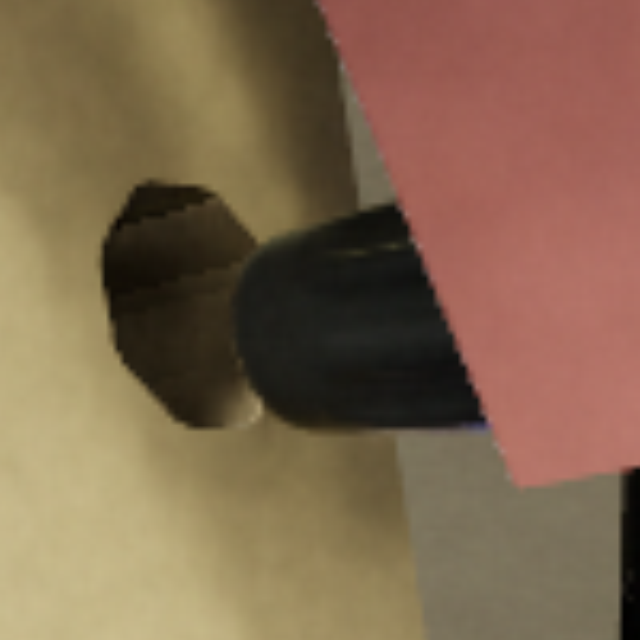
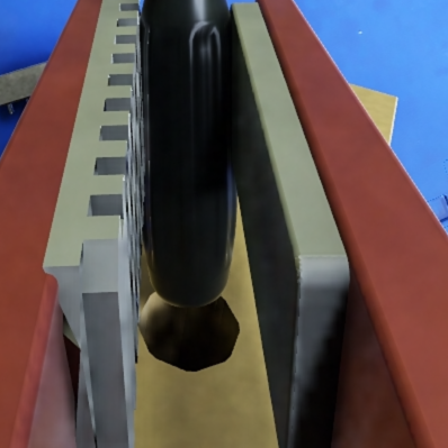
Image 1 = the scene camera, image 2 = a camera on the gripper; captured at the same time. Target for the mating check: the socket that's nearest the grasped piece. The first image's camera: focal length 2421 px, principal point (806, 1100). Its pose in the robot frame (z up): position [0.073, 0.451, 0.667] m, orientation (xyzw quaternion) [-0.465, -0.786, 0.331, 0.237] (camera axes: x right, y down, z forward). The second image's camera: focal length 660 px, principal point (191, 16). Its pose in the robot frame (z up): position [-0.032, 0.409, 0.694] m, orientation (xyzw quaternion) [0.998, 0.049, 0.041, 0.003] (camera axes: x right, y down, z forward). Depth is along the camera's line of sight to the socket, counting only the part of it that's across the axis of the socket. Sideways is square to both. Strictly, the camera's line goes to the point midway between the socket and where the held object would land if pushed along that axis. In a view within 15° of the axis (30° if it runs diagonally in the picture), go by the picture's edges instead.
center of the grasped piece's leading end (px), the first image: (269, 338)
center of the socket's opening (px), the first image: (197, 307)
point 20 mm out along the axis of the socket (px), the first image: (487, 230)
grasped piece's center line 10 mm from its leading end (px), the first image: (433, 318)
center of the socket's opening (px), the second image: (188, 324)
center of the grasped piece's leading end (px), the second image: (189, 288)
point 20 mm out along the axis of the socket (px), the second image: (210, 201)
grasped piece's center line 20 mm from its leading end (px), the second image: (187, 149)
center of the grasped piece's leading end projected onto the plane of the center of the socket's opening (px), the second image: (186, 308)
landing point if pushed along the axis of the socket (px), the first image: (221, 350)
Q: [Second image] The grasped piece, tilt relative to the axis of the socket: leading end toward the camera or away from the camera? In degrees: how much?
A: 6° toward
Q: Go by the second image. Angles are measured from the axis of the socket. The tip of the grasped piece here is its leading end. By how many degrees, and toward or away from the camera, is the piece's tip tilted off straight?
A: 6 degrees, toward the camera.
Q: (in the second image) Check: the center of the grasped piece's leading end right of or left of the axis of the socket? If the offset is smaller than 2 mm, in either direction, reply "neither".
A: neither
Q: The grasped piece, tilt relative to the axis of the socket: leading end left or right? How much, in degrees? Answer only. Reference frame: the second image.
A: 9° right
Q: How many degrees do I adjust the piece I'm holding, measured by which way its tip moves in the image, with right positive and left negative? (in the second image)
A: -9°
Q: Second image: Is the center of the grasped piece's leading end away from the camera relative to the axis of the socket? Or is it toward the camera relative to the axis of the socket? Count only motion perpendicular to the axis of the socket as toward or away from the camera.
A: away
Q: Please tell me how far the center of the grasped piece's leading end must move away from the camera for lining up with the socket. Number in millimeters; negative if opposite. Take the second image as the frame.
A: -2.4
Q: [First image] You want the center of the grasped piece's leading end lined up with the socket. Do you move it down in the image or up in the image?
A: up
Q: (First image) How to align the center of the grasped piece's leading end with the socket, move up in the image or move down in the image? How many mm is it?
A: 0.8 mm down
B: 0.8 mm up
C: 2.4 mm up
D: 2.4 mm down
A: C
